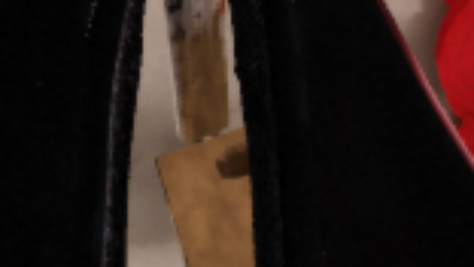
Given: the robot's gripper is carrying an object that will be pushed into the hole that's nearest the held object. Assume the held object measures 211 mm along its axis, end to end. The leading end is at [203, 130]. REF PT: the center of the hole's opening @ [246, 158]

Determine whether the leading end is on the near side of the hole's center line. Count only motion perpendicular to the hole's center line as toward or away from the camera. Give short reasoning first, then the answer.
Leading end at [203, 130], hole at [246, 158]
Gap along the axis ≈ 22.3 mm
Pushed straight in, it lands at [210, 172]
Its miss has a component of 11.4 px to the near side
Scale that way ≈ 4.53 px/mm
Offset = 11.4 / 4.53 = 2.5 mm
Final answer: Yes
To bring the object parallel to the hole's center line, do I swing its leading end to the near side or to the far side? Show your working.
Leading end at [203, 130]
50 mm back along its center line: [199, 38]
If it were straight, that would be at [182, 3]
The difference has a component of 35.4 px to the near side
At about 5.41 px/mm, that's 35.4 / 5.41 = 6.5 mm
Its back end leans asin(6.5 / 50) = 7° that way, so its leading end points to the far side
Final answer: Near side
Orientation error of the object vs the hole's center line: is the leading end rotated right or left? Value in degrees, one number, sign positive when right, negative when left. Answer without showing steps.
-2
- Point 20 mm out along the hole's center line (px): [242, 119]
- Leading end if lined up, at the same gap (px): [241, 114]
